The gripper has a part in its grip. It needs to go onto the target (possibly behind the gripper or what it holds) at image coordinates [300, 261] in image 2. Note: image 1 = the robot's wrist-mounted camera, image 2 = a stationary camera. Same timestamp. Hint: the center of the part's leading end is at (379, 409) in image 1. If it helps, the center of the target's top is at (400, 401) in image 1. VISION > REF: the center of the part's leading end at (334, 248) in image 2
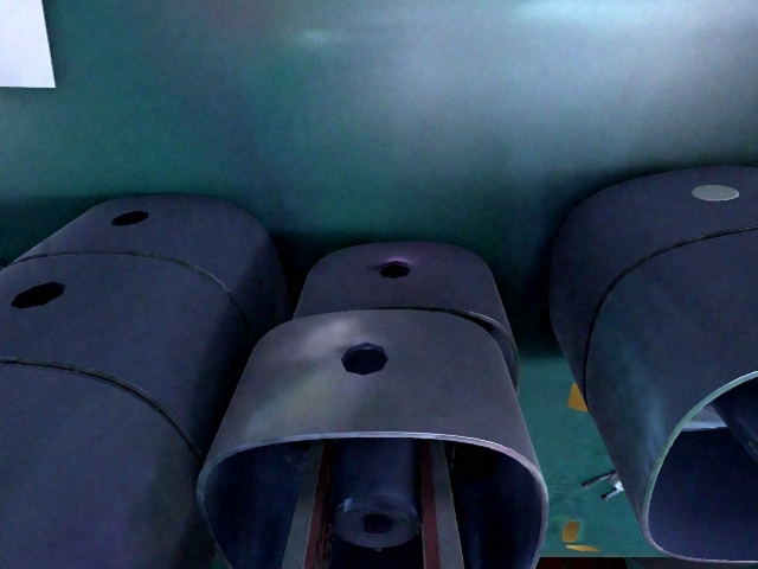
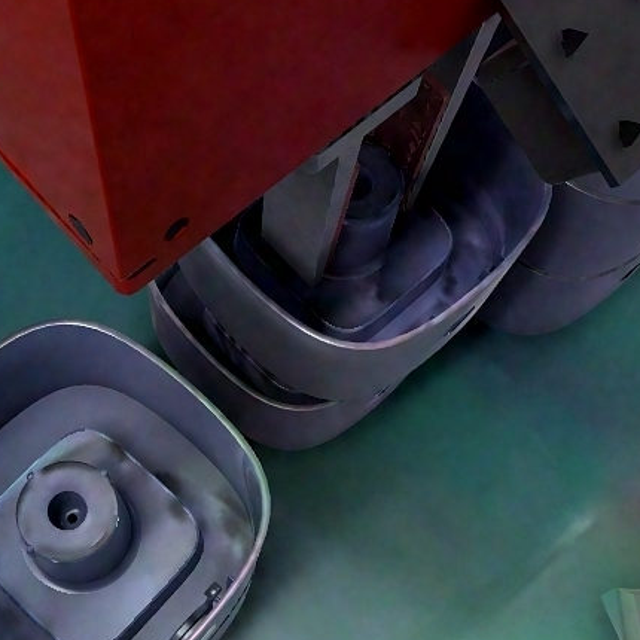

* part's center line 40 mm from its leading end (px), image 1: (375, 533)
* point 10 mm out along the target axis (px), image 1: (400, 424)
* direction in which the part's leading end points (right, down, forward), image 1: [0.03, -0.53, 0.84]
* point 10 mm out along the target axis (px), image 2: (304, 245)
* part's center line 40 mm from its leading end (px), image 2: (357, 176)
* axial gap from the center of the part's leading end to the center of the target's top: 8 mm
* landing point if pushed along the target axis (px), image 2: (331, 262)
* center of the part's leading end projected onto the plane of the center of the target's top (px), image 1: (380, 389)
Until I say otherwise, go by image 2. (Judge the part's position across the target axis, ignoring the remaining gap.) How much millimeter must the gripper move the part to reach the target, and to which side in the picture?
9 mm to the left
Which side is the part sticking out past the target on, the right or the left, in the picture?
right
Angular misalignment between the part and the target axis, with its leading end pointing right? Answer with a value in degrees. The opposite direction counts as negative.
-1
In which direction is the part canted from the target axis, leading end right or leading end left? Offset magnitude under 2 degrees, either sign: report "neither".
neither
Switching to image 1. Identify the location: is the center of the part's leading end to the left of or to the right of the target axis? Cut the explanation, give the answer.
left
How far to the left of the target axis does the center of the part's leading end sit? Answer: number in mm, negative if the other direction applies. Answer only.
7
